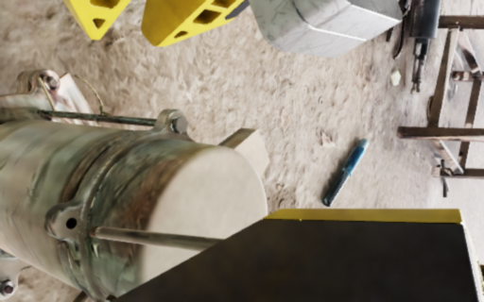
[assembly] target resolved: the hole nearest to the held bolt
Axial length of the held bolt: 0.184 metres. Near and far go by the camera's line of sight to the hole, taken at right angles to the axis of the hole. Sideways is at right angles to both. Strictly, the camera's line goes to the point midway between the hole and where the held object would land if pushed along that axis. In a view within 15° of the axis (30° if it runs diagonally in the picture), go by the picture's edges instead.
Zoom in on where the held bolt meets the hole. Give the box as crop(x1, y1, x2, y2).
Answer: crop(40, 180, 150, 290)
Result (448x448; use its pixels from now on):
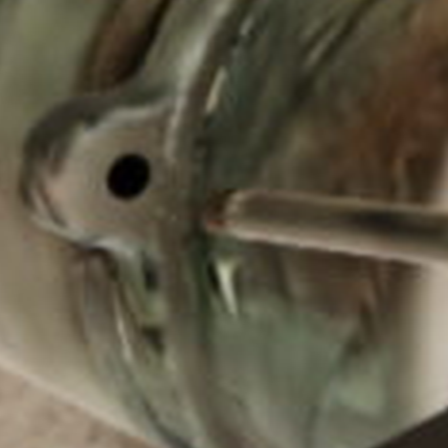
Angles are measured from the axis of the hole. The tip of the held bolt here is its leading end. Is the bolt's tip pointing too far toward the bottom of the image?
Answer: Yes
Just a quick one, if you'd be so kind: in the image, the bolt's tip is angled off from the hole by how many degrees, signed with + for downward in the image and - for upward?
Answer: +6°
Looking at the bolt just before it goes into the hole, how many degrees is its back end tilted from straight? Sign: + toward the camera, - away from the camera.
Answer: +11°
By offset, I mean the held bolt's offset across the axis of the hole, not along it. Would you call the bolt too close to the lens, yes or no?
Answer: Yes
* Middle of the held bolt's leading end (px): (216, 209)
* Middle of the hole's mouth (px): (128, 176)
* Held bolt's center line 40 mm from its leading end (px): (394, 231)
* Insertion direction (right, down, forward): [-0.77, -0.09, 0.63]
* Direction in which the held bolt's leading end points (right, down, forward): [-0.68, 0.07, 0.73]
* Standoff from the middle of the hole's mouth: 22 mm
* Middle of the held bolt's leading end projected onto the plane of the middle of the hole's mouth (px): (117, 172)
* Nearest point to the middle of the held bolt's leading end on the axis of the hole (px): (228, 212)
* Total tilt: 12°
